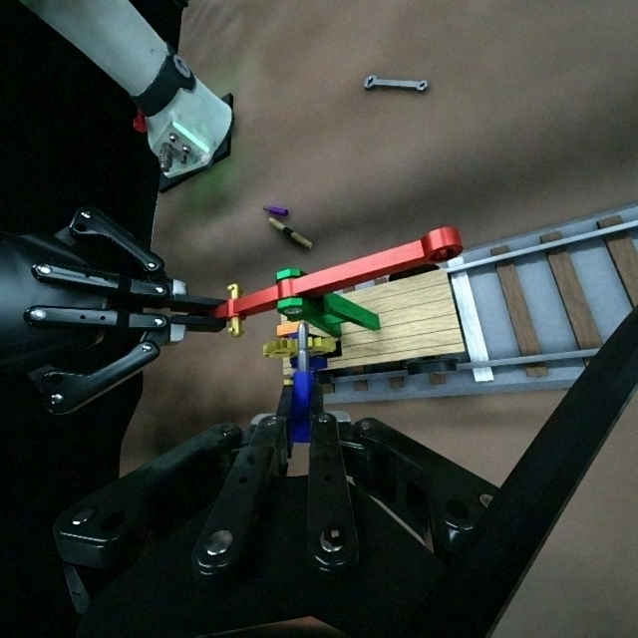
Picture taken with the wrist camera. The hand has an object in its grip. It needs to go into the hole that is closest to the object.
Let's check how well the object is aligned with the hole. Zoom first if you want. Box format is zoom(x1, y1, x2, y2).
zoom(260, 290, 360, 390)
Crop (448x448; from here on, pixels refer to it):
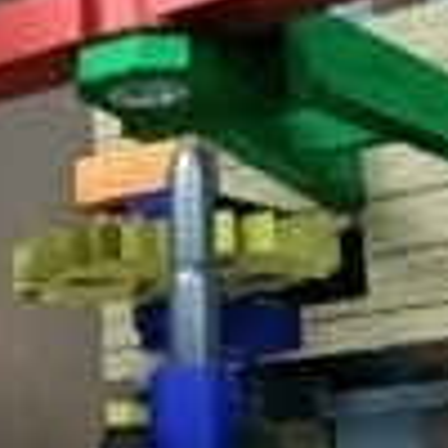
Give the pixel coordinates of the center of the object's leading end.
[189, 150]
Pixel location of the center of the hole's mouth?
[148, 93]
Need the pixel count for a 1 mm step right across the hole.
6.7
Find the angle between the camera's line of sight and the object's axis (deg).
76 deg
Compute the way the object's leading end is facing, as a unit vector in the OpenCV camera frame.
[-0.03, -0.97, 0.25]
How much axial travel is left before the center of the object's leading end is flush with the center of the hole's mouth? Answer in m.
0.0099 m
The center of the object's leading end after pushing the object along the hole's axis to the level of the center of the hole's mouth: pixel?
[185, 85]
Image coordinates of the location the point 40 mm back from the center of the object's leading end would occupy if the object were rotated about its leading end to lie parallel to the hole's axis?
[210, 431]
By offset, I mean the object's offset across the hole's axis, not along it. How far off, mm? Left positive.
-5.5 mm
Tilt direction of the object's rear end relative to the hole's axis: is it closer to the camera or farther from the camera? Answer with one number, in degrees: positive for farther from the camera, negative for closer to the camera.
1
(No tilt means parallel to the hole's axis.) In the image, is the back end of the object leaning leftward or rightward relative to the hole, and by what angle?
Leftward, 3°
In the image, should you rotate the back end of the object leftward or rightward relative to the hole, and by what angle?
Rightward, 3°
